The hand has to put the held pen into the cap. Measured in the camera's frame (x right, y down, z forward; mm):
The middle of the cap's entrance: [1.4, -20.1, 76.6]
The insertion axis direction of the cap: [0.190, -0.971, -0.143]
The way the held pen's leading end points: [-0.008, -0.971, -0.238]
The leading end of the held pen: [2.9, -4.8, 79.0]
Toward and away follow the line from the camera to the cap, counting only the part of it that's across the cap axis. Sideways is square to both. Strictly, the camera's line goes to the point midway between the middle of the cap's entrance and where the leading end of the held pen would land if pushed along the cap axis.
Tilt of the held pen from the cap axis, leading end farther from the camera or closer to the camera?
Closer
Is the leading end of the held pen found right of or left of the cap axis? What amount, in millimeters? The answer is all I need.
4.4 mm right
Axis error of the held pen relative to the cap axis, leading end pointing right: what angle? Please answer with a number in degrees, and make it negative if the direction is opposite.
-11
